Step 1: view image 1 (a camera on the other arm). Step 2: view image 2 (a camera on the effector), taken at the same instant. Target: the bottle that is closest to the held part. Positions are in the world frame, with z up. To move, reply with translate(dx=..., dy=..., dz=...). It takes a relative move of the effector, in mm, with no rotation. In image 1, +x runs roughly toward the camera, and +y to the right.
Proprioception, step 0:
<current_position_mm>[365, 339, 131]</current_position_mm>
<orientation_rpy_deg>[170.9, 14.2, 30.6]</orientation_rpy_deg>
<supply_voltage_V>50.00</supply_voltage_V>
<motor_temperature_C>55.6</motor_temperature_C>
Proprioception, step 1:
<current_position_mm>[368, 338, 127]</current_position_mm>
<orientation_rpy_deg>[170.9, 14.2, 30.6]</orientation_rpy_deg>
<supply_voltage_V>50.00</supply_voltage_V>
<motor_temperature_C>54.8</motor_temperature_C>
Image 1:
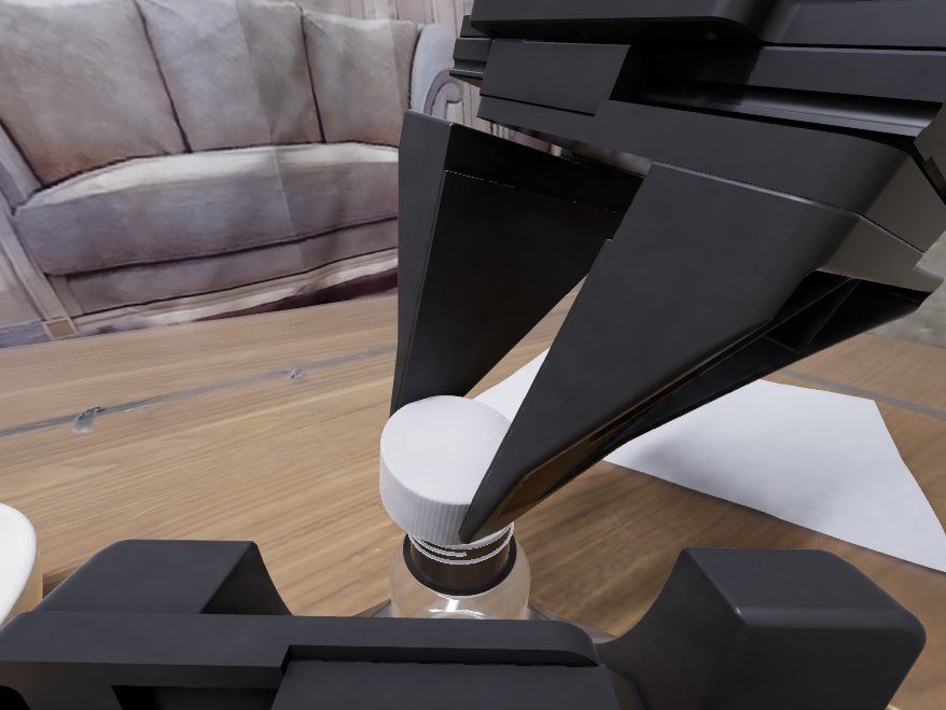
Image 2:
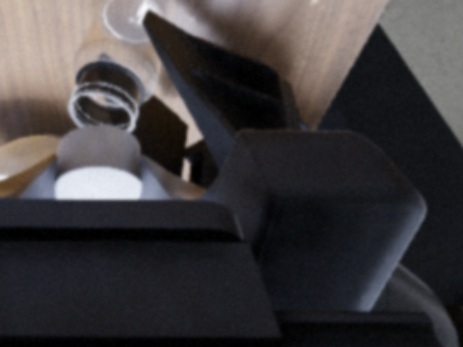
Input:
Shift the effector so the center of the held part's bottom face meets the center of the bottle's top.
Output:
translate(dx=-6, dy=4, dz=-11)
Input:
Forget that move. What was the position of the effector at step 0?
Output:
[365, 339, 131]
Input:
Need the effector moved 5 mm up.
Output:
translate(dx=0, dy=0, dz=5)
